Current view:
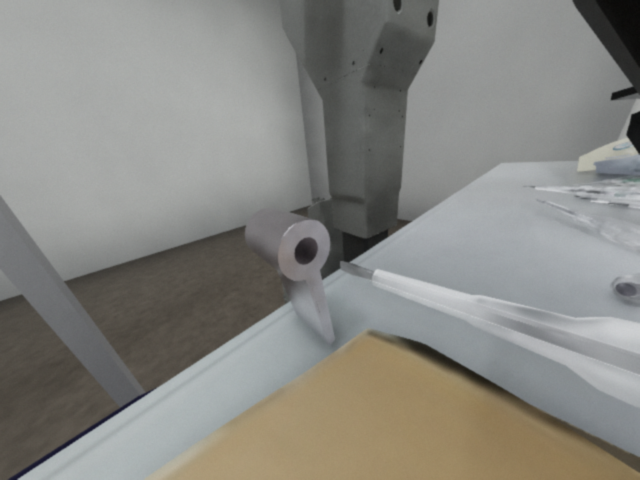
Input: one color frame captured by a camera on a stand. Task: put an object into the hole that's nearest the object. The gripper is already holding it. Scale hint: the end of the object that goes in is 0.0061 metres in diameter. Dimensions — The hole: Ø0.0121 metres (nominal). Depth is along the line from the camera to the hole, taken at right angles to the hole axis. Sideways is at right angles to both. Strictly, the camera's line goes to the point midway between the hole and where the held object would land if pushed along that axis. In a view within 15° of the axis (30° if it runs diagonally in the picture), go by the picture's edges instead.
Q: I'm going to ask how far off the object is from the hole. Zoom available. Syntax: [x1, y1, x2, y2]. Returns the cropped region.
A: [270, 180, 420, 330]
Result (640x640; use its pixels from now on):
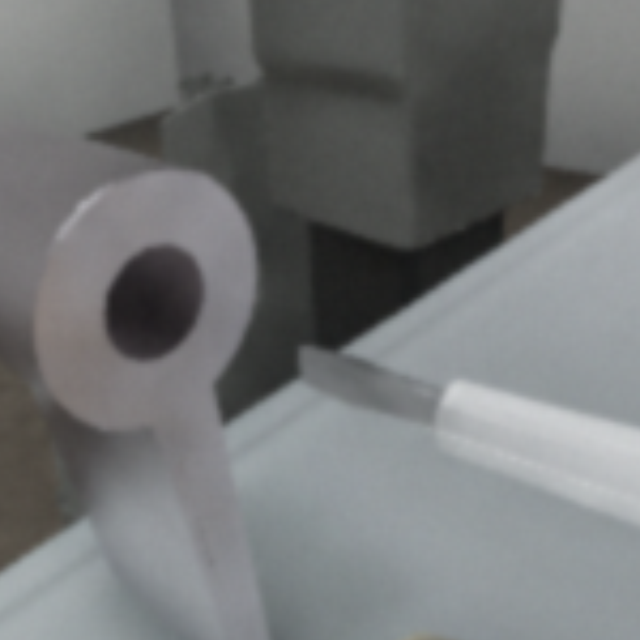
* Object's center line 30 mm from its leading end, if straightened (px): (613, 518)
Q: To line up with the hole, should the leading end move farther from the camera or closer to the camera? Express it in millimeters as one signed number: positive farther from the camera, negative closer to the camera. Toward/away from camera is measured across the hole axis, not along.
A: -8.7
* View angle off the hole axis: 41°
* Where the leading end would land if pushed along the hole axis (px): (216, 322)
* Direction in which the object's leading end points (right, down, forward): [-0.65, -0.14, 0.75]
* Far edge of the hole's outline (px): (196, 323)
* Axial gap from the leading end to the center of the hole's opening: 13.0 mm
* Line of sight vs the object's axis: 49°
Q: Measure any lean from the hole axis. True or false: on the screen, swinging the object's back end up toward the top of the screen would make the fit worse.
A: True
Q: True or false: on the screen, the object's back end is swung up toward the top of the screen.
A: True
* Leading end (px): (303, 365)
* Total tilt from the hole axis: 7°
